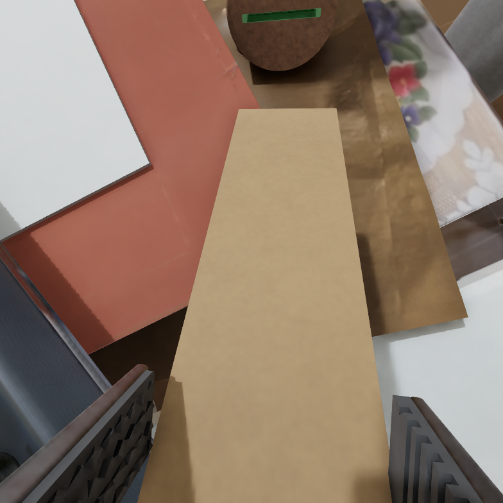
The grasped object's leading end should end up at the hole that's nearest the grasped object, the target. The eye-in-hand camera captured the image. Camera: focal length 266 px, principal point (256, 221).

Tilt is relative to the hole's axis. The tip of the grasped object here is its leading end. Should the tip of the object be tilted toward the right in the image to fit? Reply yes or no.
no
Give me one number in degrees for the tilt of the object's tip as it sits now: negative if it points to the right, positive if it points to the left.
-3°
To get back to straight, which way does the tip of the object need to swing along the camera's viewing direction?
Toward the camera
